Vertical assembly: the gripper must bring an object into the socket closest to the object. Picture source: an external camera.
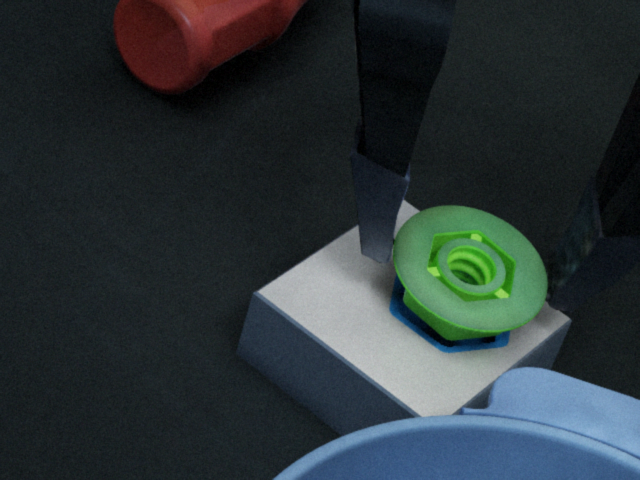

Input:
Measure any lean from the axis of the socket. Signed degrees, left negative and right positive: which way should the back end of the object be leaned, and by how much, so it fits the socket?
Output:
-4°

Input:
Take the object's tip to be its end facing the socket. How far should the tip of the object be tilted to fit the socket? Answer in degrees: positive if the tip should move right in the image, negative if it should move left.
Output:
+4°

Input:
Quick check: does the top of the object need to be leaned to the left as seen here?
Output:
Yes.

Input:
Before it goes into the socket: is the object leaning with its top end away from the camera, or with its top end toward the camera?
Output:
toward
